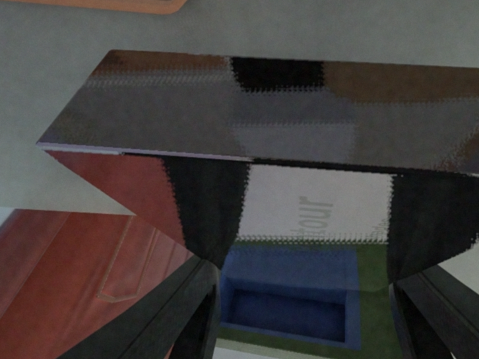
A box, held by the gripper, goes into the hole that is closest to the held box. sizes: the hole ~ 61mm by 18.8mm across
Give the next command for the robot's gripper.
Swing the box's tail end 4° left and 9° up in the image, pivoting on its leading end. Roll it 3° clockwise, as seen from its tail end. Move the box 12.2 mm left and 9.8 mm down in the image. Then slide it straight in.

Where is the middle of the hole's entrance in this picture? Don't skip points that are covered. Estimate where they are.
[278, 304]

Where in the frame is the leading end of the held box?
[301, 261]

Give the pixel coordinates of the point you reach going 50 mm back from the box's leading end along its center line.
[303, 226]

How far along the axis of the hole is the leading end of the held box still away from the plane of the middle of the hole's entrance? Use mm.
Unclear from nearly end-on: probably 10 to 26 mm. A look from the side would settle it.

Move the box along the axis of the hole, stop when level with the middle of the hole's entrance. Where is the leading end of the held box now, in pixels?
[305, 279]
